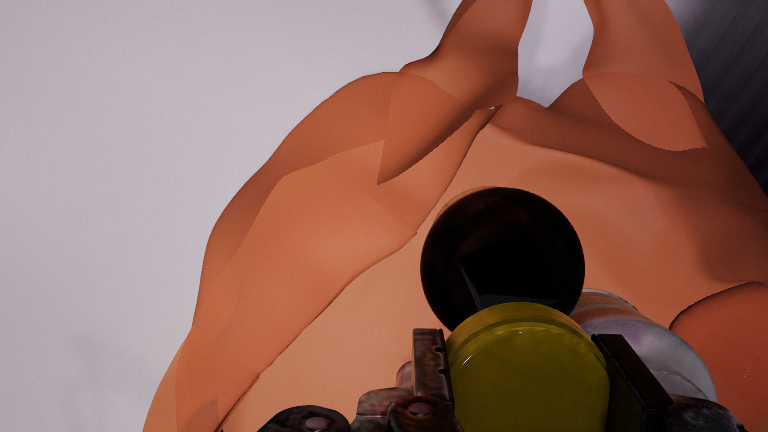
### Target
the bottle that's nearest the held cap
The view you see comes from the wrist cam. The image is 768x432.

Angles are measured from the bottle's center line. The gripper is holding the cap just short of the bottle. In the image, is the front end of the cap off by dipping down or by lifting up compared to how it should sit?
up
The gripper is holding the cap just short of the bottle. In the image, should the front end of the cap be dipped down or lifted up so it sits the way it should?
down
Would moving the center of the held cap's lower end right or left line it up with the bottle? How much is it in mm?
Left, 0.6 mm
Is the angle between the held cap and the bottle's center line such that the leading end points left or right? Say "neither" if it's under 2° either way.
Left
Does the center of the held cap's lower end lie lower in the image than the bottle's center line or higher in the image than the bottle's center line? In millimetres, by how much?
Lower, 21.3 mm
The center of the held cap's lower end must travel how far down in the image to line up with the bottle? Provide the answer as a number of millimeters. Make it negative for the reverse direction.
-21.3
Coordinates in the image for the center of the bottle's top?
(508, 281)
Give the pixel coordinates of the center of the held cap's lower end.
(516, 379)
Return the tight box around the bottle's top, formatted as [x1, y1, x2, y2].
[449, 221, 569, 339]
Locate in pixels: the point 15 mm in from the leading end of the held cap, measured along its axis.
(527, 411)
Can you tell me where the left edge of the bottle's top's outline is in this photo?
(448, 280)
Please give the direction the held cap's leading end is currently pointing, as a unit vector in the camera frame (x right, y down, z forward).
[0.02, -0.25, 0.97]
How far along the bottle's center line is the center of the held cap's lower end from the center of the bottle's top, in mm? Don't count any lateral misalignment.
Hard to tell from nearly end-on: roughly 7 to 27 mm. A side view would settle it.
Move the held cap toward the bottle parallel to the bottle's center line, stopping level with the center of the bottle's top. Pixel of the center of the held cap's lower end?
(510, 360)
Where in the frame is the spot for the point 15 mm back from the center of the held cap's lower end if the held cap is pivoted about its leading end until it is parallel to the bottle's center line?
(522, 398)
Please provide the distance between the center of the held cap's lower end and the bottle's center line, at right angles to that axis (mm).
21.3 mm
